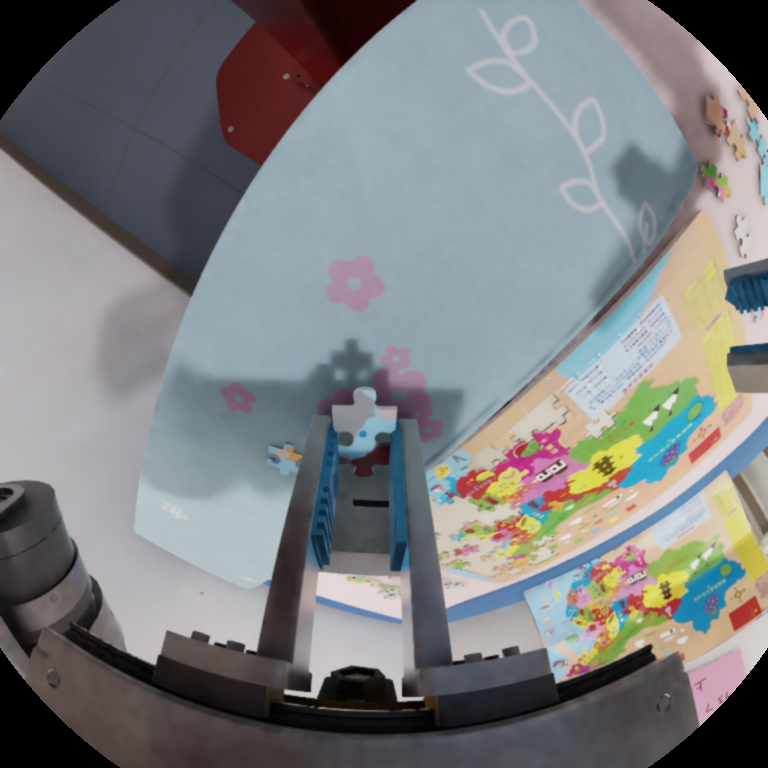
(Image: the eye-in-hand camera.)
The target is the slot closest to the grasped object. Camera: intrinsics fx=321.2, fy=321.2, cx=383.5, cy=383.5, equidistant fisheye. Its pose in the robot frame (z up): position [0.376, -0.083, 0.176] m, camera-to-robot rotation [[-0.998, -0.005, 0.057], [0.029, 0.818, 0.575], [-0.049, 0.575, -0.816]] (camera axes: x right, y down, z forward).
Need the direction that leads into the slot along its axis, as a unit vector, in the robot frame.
[0.07, 1.00, 0.00]
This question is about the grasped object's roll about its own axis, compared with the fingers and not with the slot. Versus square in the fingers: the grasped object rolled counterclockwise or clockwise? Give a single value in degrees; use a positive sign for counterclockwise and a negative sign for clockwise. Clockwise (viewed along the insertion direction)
2
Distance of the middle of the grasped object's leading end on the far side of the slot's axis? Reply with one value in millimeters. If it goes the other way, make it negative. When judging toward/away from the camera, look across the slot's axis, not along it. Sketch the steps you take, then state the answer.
Leading end at [363, 476], slot at [377, 503]
Gap along the axis ≈ 22.3 mm
Pushed straight in, it lands at [364, 506]
Its miss has a component of 3.1 px closer to the camera
Scale that way ≈ 1.85 px/mm
Offset = 3.1 / 1.85 = 1.7 mm
=> -1.7
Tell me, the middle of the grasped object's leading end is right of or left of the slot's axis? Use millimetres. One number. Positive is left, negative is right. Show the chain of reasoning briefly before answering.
Leading end at [363, 476], slot at [377, 503]
Gap along the axis ≈ 22.3 mm
Pushed straight in, it lands at [364, 506]
Its miss has a component of 13.9 px left
Scale that way ≈ 2.26 px/mm
Offset = 13.9 / 2.26 = 6.2 mm
=> 6.2
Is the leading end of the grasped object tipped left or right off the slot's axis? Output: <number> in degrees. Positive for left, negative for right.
1
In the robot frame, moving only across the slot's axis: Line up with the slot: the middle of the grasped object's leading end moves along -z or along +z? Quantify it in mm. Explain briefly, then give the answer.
Move right ≈ 6.1 mm, along [-1.00, 0.07, -0.06]
Move farther from the camera ≈ 1.7 mm, along [0.06, 0.00, -1.00]
z: 6.1 × -0.06 + 1.7 × -1.0 = -2.1 mm
=> -z, 2.1 mm
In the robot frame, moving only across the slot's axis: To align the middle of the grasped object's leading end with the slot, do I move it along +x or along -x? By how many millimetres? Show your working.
Move right ≈ 6.1 mm, along [-1.00, 0.07, -0.06]
Move farther from the camera ≈ 1.7 mm, along [0.06, 0.00, -1.00]
x: 6.1 × -1.0 + 1.7 × 0.06 = -6.0 mm
=> -x, 6.0 mm
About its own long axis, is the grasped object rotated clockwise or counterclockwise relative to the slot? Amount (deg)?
counterclockwise, 3°
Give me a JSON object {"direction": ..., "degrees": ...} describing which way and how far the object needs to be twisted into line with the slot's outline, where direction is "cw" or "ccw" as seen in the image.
{"direction": "cw", "degrees": 3}
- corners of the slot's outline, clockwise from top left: [353, 499], [402, 501], [403, 507], [352, 505]
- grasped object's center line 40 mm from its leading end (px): [364, 393]
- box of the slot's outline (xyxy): [352, 499, 403, 507]
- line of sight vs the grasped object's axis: 39°
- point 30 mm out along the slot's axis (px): [380, 460]
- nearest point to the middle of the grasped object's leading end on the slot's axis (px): [379, 473]
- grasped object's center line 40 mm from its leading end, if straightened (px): [363, 394]
